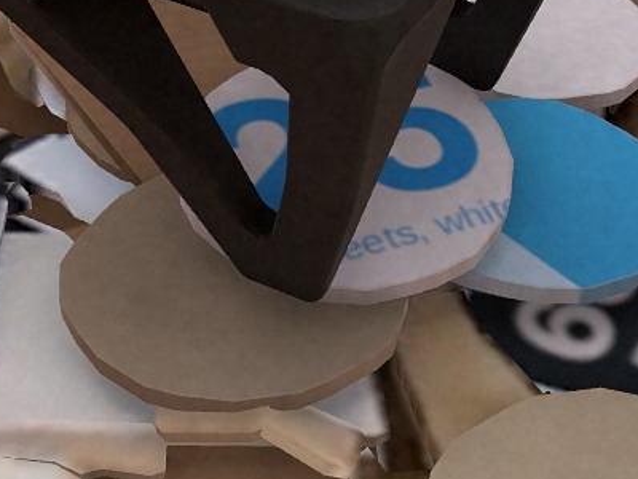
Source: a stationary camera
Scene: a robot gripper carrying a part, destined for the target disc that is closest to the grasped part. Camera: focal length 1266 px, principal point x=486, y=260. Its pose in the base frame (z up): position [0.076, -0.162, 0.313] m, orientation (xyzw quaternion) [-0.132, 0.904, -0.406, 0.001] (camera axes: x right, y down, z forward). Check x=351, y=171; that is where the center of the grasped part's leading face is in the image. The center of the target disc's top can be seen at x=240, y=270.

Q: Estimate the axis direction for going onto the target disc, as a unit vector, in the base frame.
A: [0.00, 0.00, -1.00]
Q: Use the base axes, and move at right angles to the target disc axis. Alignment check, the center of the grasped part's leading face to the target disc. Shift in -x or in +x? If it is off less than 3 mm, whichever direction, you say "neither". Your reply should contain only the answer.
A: +x
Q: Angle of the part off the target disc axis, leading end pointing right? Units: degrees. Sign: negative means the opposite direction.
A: -2
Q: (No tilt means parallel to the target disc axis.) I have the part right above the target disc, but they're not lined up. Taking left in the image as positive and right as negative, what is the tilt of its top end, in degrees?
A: -2°
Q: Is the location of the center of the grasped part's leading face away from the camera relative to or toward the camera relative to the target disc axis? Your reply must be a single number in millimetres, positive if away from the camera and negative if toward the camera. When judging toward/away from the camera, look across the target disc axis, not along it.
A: 21.0
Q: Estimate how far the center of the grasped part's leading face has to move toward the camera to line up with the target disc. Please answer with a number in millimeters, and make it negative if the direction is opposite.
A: 21.0
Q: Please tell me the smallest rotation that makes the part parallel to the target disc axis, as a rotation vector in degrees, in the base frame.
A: [6, 4, 0]
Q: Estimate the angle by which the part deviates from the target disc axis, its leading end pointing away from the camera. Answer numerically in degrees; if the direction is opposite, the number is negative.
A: 7
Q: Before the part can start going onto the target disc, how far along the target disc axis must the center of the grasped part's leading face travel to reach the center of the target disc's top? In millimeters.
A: 4.1 mm
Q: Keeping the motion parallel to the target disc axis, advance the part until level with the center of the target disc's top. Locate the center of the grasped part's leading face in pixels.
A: x=350, y=189
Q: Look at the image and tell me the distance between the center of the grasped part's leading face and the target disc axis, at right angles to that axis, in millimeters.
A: 27.9 mm
